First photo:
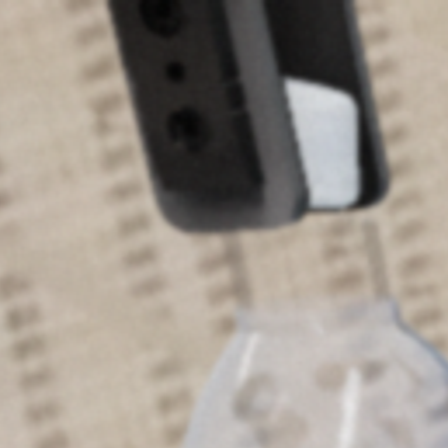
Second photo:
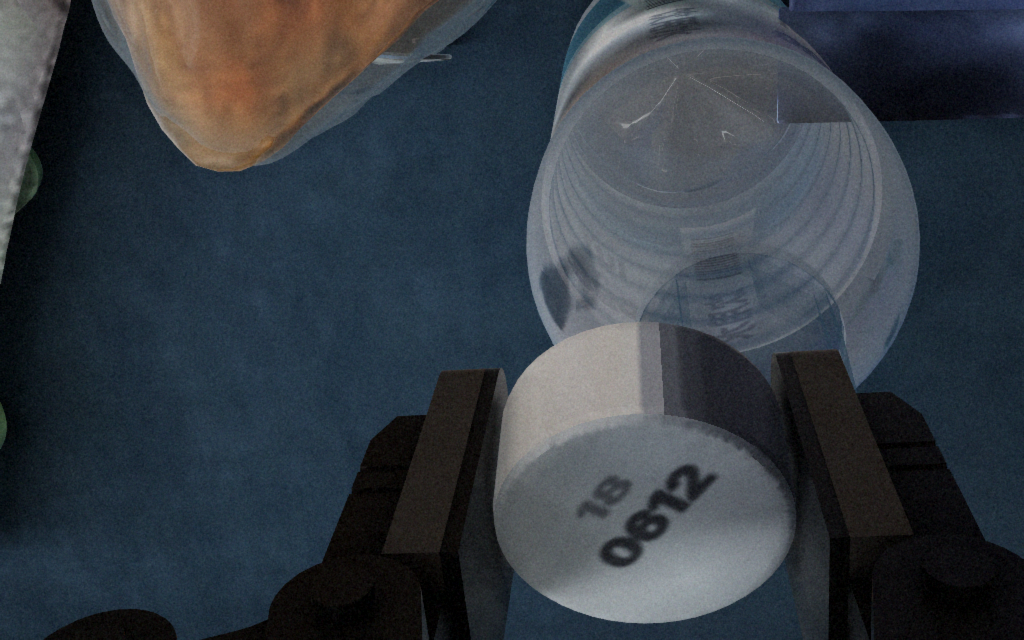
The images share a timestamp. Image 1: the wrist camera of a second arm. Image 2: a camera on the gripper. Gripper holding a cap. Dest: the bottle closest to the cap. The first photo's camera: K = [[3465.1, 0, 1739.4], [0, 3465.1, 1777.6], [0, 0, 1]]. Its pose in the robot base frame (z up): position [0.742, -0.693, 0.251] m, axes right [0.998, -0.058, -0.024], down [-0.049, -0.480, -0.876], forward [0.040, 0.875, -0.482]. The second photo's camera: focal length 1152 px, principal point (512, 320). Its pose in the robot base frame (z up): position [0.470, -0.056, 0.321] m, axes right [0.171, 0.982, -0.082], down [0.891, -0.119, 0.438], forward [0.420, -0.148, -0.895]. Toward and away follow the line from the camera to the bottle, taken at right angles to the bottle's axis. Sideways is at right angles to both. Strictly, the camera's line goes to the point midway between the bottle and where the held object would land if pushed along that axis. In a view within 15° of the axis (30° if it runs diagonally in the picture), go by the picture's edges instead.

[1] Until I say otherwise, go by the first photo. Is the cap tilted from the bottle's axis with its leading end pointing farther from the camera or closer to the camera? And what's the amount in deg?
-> 4.4° farther
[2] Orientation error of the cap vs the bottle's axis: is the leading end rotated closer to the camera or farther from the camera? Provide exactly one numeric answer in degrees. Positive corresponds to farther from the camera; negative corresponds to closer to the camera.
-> 4.4
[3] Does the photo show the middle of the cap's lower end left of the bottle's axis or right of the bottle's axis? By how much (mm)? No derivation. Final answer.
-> 5.4 mm left
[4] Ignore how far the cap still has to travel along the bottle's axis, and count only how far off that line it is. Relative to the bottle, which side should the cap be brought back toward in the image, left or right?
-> Right
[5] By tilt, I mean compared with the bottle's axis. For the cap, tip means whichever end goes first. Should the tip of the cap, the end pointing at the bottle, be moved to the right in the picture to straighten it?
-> Yes
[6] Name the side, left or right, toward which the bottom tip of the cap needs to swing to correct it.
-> right
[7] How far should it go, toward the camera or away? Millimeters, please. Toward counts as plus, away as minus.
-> -11.4 mm
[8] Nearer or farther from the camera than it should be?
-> nearer
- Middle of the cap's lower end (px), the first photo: (257, 190)
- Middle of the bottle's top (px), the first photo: (299, 223)
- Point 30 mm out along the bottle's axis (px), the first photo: (258, 21)
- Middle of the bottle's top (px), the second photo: (749, 399)
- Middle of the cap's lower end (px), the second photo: (639, 425)
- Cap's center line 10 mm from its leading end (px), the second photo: (642, 489)
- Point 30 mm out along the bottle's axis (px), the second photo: (783, 563)
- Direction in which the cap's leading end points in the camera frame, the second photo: [0.07, -0.60, 0.80]
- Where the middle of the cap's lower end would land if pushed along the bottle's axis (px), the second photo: (639, 398)
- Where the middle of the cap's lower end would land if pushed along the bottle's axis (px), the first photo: (265, 230)
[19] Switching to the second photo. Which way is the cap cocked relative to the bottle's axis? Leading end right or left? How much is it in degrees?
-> 1.0° right
